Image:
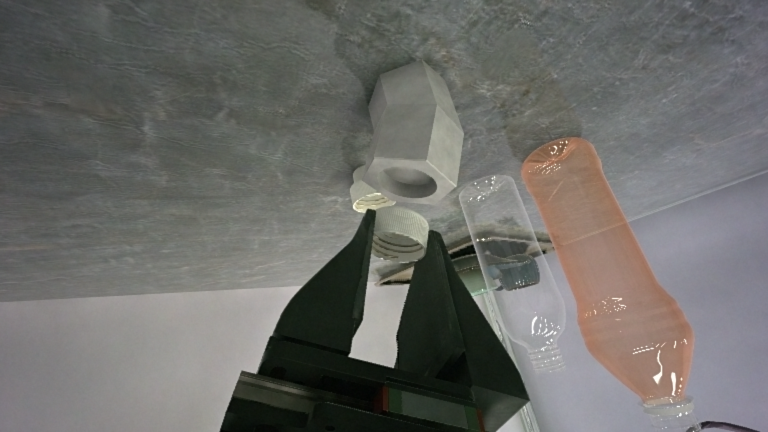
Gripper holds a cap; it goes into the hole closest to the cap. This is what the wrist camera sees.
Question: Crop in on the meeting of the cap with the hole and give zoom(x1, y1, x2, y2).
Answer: zoom(340, 150, 490, 300)
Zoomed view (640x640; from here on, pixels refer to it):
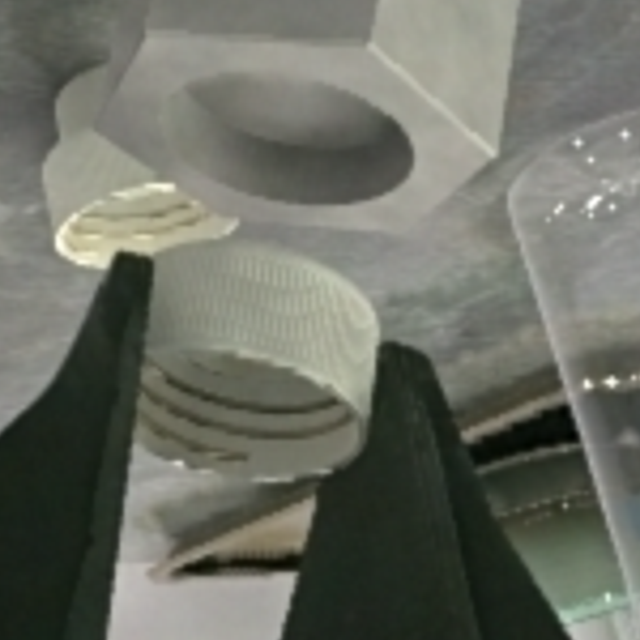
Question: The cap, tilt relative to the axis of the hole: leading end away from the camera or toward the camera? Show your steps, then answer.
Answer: If it were straight, the cap would be seen about 67° from end-on
It's seen about 59° from end-on
Its rear end leans 67 - 59 = 8° toward the camera, so its leading end points away from the camera
Answer: Away
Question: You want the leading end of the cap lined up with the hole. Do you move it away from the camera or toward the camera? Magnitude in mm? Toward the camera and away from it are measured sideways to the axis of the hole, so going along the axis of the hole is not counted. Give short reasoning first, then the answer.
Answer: Leading end at (250, 308), hole at (285, 143)
Gap along the axis ≈ 21.6 mm
Pushed straight in, it lands at (284, 143)
Its miss has a component of 0.1 px away from the camera
Scale that way ≈ 4.12 px/mm
Offset = 0.1 / 4.12 = 0.0 mm
Answer: 0.0 mm
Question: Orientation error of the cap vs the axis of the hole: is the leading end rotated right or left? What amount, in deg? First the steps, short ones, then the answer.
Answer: Leading end at (250, 308)
10 mm back along its center line: (235, 385)
If it were straight, that would be at (233, 390)
The difference has a component of 1.4 px right
At about 9.14 px/mm, that's 1.4 / 9.14 = 0.2 mm
Its rear end leans asin(0.2 / 10) = 1° that way, so its leading end points left
Answer: 1° left
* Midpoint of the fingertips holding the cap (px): (209, 407)
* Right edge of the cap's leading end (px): (377, 333)
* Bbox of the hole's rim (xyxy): [159, 72, 413, 205]
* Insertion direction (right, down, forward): [0.20, -0.90, 0.39]
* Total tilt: 9°
